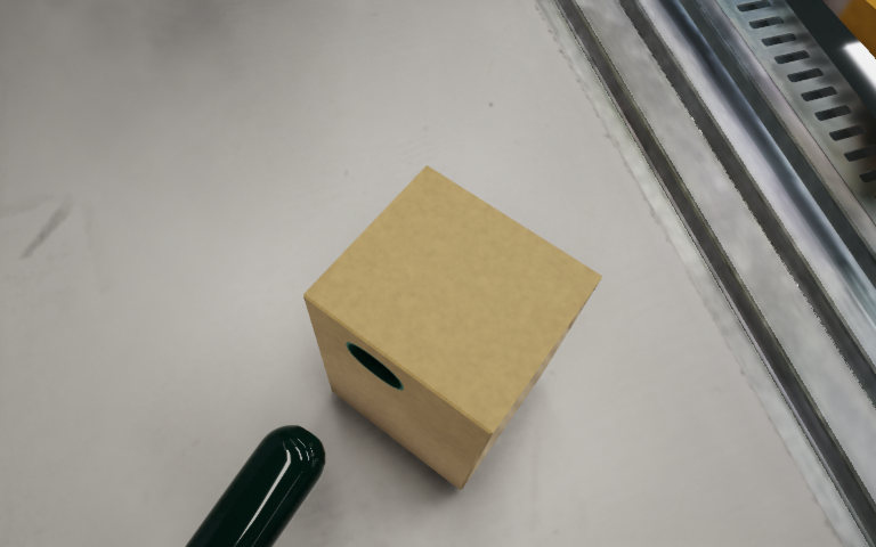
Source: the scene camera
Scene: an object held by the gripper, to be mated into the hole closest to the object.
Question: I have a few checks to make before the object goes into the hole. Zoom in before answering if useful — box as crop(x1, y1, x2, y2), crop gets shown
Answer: crop(110, 247, 410, 547)
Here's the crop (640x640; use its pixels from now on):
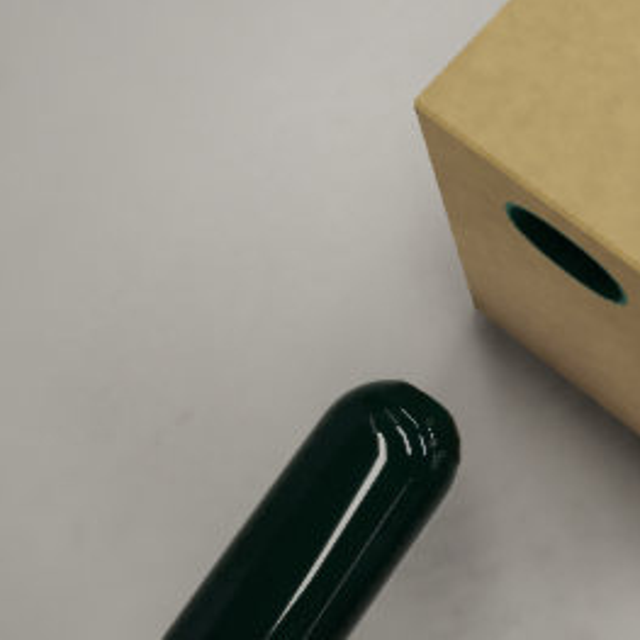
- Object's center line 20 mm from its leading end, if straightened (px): (280, 570)
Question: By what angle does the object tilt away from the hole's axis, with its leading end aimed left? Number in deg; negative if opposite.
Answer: 5
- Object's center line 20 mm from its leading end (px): (295, 581)
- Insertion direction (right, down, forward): [0.59, -0.70, 0.40]
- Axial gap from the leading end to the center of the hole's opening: 0.020 m
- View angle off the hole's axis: 76°
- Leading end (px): (428, 395)
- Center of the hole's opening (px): (565, 254)
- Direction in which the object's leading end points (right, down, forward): [0.52, -0.74, 0.42]
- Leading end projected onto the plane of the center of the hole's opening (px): (558, 240)
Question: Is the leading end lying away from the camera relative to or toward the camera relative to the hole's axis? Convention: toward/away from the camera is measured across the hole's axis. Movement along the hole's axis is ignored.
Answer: Toward
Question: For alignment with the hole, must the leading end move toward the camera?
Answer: No
